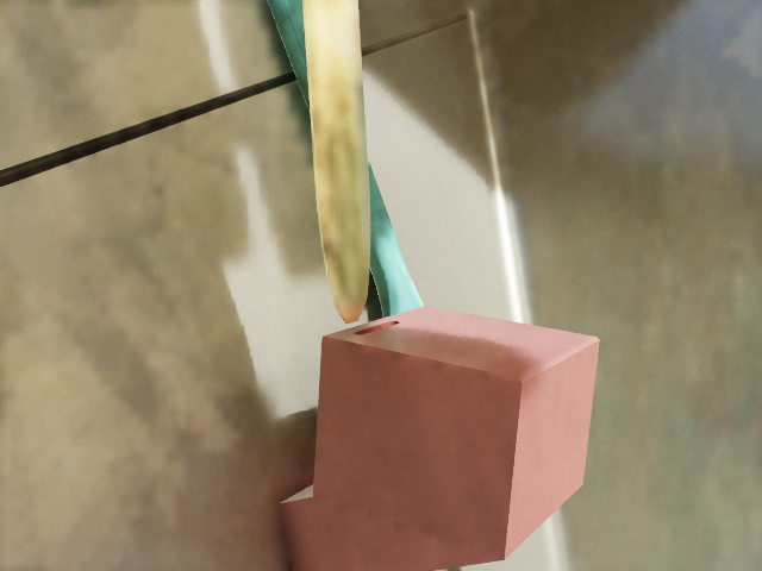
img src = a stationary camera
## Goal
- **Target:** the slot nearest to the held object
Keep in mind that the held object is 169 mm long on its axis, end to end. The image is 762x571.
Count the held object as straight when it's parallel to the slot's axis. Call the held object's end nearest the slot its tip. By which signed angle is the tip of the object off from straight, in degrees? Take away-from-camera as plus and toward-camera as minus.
-8°
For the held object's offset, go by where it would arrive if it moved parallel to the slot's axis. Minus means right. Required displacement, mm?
-5.0 mm
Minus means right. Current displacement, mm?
5.0 mm
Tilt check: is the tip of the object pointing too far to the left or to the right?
right
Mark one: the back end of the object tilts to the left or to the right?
left
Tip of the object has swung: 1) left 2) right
2
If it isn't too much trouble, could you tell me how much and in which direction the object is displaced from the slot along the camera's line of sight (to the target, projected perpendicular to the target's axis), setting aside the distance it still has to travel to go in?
5.6 mm toward the camera
